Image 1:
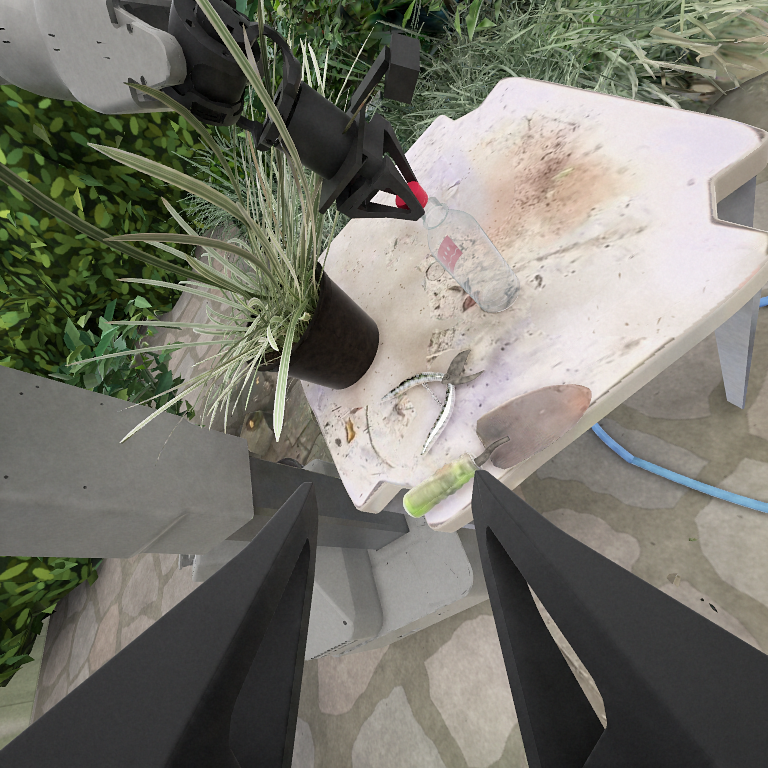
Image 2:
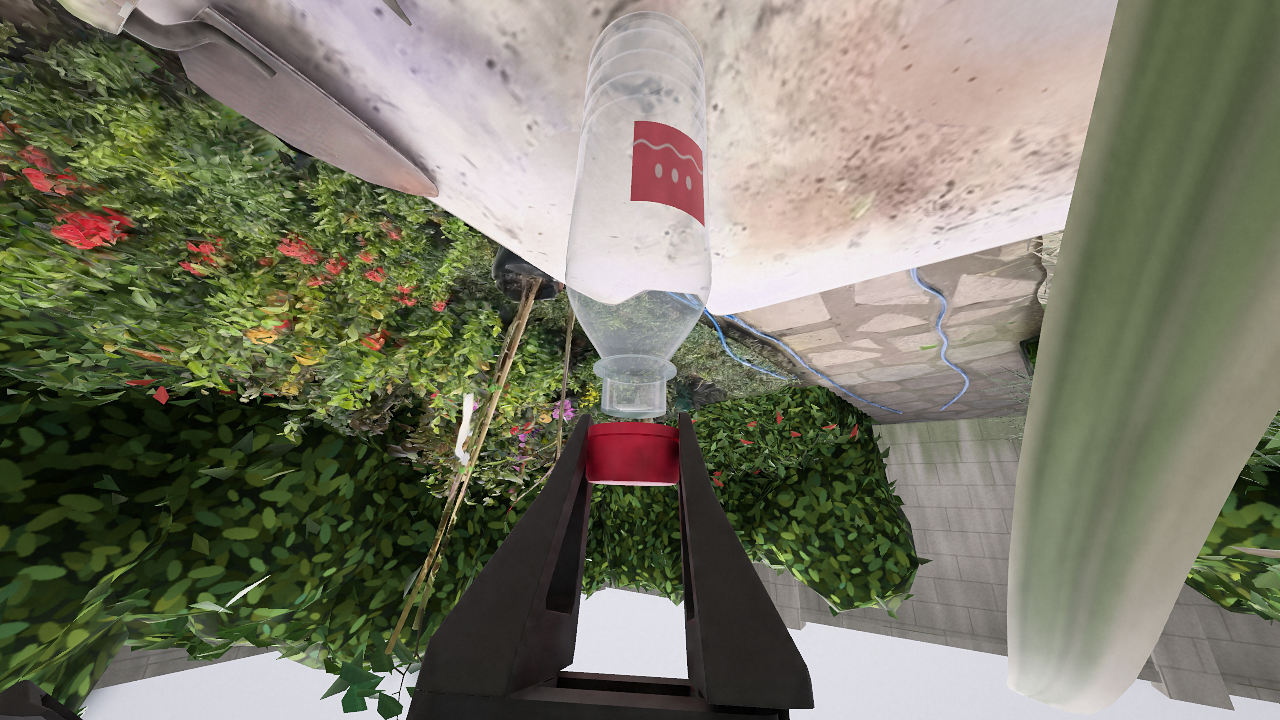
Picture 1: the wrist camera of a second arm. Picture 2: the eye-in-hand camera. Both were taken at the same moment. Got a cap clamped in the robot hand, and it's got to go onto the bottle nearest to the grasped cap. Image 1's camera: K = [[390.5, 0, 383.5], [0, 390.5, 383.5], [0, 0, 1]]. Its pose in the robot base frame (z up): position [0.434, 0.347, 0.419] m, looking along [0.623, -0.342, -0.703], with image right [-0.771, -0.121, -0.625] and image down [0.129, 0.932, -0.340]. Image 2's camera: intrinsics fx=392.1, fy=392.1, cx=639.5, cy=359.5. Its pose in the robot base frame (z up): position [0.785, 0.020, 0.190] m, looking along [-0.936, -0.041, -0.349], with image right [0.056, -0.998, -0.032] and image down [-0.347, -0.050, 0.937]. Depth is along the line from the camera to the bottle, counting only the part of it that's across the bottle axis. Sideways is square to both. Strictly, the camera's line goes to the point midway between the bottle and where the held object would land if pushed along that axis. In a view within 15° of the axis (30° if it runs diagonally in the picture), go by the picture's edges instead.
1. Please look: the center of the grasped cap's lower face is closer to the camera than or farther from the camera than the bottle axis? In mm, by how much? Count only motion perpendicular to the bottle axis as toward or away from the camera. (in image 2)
closer, 9.4 mm
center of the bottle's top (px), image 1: (427, 206)
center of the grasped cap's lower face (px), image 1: (415, 204)
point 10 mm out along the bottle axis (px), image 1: (422, 200)
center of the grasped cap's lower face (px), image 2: (633, 430)
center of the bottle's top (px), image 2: (633, 411)
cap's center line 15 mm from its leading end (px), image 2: (632, 474)
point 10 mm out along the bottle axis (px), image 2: (632, 437)
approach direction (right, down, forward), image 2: [0.03, -0.94, 0.35]
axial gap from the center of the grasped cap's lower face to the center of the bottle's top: 8.8 mm
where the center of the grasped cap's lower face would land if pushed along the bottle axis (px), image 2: (634, 405)
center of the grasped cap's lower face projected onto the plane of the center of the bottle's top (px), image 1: (420, 210)
